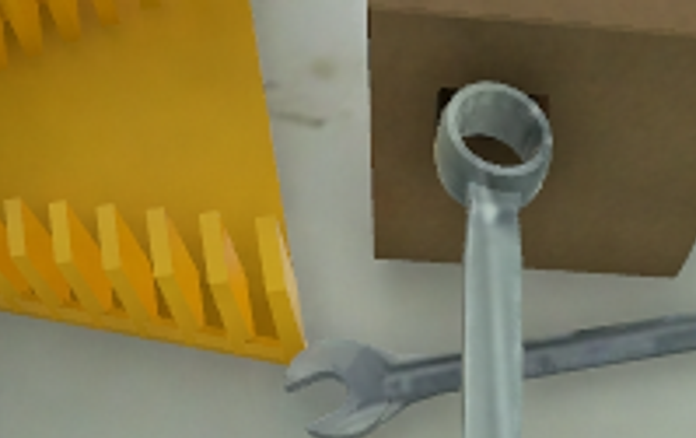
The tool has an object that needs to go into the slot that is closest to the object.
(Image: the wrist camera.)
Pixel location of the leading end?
[493, 102]
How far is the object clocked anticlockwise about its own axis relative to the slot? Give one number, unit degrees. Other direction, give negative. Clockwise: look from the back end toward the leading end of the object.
-7.6
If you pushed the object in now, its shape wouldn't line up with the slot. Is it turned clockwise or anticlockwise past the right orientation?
It's turned clockwise past it.
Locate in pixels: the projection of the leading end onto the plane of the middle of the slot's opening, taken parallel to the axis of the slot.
[493, 81]
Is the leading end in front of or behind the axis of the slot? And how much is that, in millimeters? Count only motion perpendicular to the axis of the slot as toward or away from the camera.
in front, 6 mm
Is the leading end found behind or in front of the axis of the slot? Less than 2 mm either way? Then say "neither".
in front
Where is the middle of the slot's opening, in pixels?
[491, 116]
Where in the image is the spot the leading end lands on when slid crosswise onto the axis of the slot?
[491, 136]
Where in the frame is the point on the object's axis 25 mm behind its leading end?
[492, 238]
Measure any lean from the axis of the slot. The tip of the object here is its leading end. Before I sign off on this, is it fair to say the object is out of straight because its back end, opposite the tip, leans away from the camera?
No
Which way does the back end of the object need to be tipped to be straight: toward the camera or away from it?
The back end needs to be tipped away from the camera.
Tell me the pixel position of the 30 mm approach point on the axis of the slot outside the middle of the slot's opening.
[489, 278]
